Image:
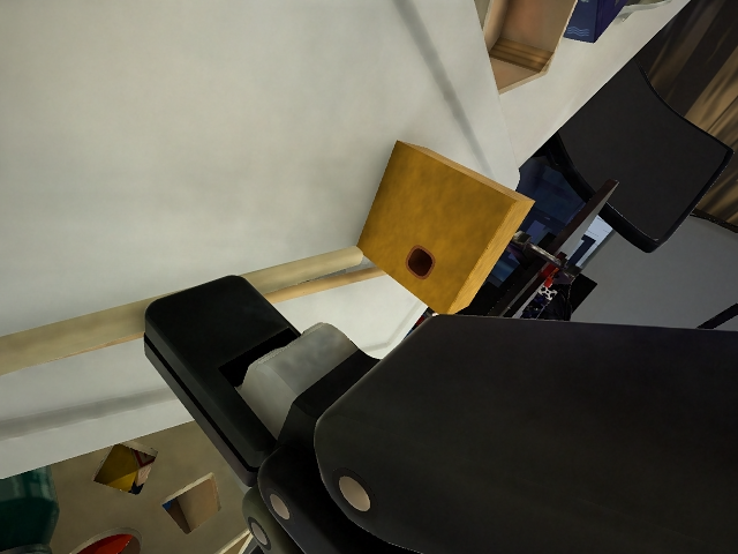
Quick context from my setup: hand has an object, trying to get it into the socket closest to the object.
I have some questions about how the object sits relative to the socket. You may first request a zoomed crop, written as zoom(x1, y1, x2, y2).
zoom(270, 160, 440, 330)
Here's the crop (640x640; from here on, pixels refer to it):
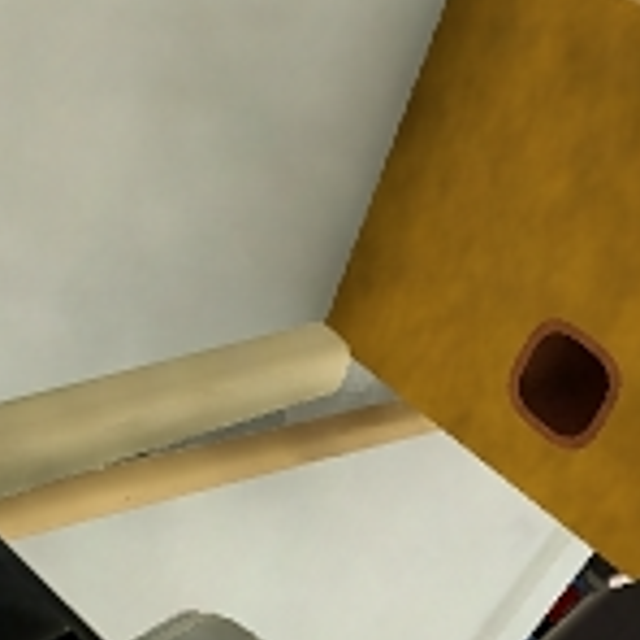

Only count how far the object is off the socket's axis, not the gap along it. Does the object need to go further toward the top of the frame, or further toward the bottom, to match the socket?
Further toward the bottom

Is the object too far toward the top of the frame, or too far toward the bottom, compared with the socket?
Too far toward the top

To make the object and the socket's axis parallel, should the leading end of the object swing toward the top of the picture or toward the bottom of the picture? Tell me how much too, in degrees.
4 degrees down

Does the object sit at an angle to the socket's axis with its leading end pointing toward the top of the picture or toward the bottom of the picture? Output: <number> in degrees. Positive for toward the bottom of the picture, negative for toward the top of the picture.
-4

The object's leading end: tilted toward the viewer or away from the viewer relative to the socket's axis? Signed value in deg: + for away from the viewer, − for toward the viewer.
-1

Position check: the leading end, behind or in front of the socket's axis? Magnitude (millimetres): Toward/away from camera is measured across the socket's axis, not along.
7 mm behind

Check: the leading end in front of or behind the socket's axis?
behind
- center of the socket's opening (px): (562, 385)
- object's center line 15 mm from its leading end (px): (210, 389)
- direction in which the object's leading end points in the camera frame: [0.64, -0.24, 0.73]
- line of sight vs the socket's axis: 33 degrees
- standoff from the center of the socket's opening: 29 mm
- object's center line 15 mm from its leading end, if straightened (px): (208, 376)
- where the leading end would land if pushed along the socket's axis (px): (497, 328)
